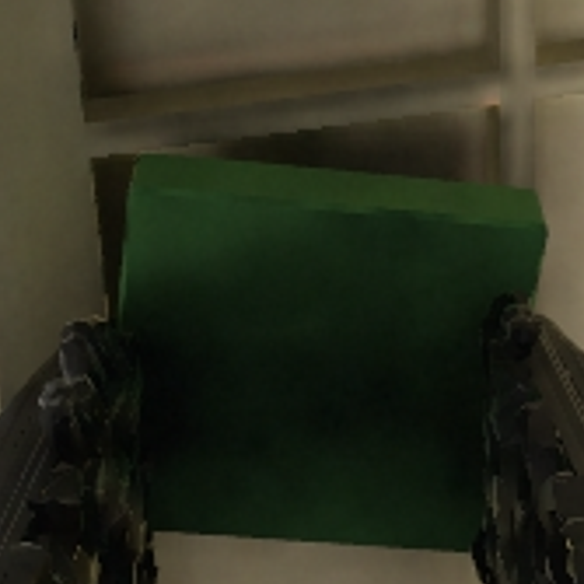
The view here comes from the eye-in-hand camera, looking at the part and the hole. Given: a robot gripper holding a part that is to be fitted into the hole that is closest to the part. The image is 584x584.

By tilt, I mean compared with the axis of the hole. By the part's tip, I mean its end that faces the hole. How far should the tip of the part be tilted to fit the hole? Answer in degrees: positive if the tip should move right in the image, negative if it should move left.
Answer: -8°

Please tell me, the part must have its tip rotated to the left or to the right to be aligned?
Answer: To the left.

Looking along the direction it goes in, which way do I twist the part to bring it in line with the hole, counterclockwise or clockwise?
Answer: Twist it 10° counterclockwise.

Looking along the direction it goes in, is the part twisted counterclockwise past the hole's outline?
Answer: No.

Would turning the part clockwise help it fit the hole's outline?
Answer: No.

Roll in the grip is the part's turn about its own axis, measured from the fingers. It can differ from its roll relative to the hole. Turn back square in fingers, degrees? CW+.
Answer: -8°

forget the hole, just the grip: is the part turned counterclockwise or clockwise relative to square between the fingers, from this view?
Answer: clockwise
